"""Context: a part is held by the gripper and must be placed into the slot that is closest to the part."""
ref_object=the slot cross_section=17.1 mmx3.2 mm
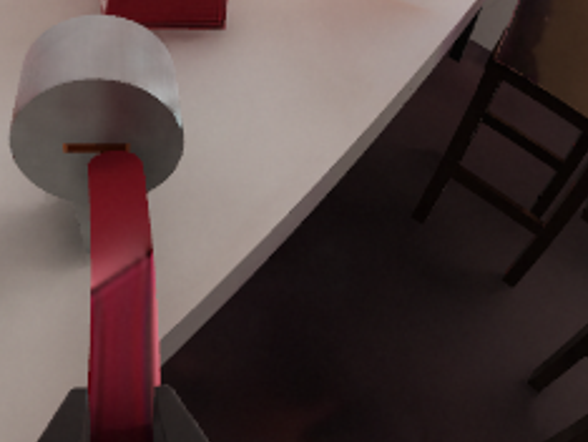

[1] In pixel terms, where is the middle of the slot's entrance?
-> (96, 148)

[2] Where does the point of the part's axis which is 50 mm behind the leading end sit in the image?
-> (118, 309)

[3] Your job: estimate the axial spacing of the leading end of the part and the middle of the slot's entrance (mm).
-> 2.2 mm

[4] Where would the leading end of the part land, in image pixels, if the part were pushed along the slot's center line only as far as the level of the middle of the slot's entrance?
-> (115, 146)

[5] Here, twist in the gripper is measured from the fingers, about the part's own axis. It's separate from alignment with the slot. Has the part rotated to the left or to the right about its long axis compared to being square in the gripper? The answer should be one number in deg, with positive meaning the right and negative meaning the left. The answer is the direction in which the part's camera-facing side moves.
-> 1

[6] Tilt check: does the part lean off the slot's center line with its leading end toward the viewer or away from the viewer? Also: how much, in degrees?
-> Toward, 1 degree

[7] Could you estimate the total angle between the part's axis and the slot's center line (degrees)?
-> 1 degree
